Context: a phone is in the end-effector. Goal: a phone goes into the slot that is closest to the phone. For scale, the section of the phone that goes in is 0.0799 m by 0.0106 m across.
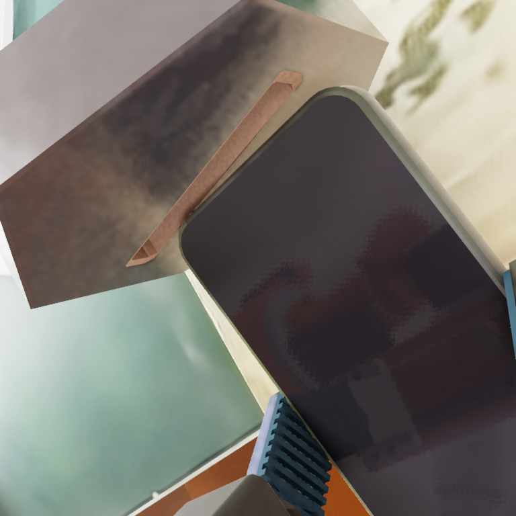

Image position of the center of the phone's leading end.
(248, 161)

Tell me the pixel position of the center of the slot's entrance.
(205, 181)

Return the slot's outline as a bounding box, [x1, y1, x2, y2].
[130, 81, 297, 260]

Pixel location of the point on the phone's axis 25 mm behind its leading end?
(299, 229)

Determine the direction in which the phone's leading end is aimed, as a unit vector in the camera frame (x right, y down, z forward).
[-0.59, -0.80, 0.05]

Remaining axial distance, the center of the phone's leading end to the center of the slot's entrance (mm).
5.8 mm

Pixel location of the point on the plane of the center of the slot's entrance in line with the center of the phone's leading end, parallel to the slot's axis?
(238, 147)

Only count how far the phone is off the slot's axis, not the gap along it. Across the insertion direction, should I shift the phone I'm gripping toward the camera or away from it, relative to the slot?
I should shift it away from the camera.

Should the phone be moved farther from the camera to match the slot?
Yes

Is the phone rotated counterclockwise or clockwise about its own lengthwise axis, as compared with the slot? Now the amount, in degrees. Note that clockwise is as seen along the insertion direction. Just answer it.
1° counterclockwise

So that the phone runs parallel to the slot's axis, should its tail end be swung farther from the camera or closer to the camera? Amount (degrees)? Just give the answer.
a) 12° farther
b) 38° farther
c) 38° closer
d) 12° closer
d

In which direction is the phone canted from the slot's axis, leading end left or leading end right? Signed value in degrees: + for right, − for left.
-1
